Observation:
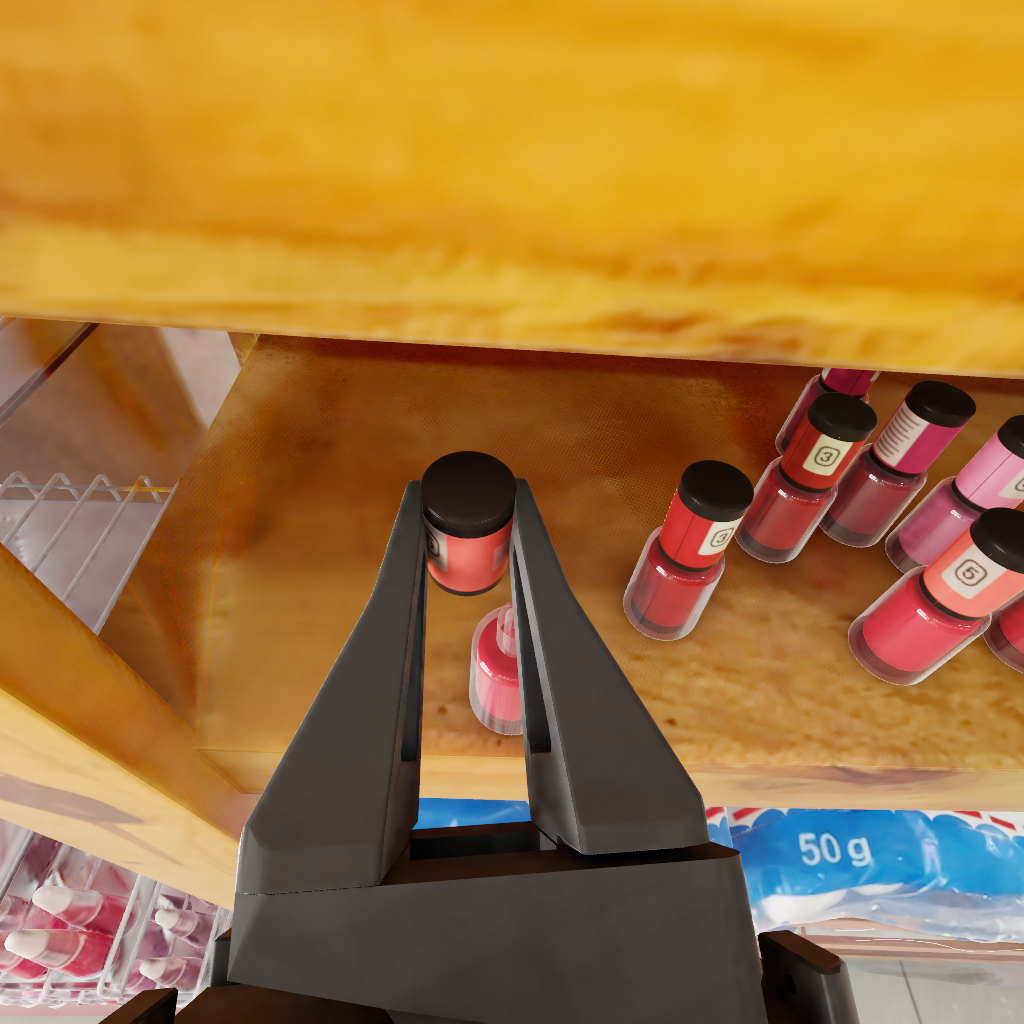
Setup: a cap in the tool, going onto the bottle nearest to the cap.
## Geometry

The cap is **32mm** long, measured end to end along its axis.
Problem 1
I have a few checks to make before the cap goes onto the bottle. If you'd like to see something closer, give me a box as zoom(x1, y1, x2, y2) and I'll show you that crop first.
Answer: zoom(300, 400, 590, 690)
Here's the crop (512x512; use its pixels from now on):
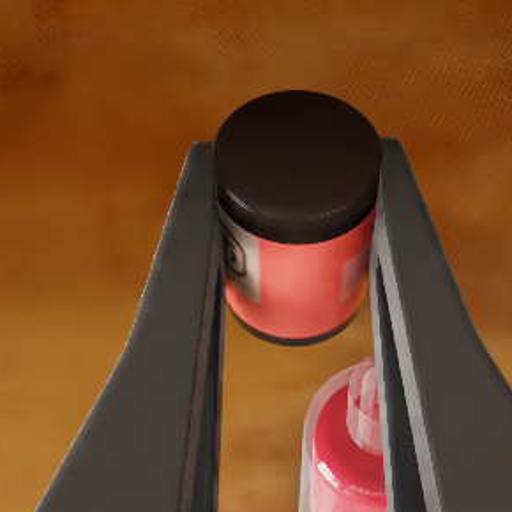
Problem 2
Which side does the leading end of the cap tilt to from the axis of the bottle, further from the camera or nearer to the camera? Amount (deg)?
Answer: 3° further
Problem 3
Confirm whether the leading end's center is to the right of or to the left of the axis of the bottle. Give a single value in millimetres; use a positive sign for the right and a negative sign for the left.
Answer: -15.6
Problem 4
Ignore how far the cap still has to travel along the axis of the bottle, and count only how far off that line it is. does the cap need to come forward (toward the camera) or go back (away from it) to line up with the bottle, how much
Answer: forward, 6.1 mm
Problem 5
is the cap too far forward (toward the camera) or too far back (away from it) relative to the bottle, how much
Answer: too far back, 6.1 mm
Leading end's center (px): [295, 283]
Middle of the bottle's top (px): [389, 386]
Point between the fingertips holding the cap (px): [296, 157]
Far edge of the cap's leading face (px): [300, 226]
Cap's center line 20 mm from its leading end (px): [297, 204]
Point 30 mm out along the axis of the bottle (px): [403, 276]
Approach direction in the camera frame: [-0.05, 0.65, 0.75]
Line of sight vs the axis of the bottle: 30°
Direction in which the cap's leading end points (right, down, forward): [-0.08, 0.61, 0.79]
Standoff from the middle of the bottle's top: 18.6 mm
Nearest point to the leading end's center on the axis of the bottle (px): [397, 322]
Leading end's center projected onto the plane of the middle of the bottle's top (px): [295, 349]
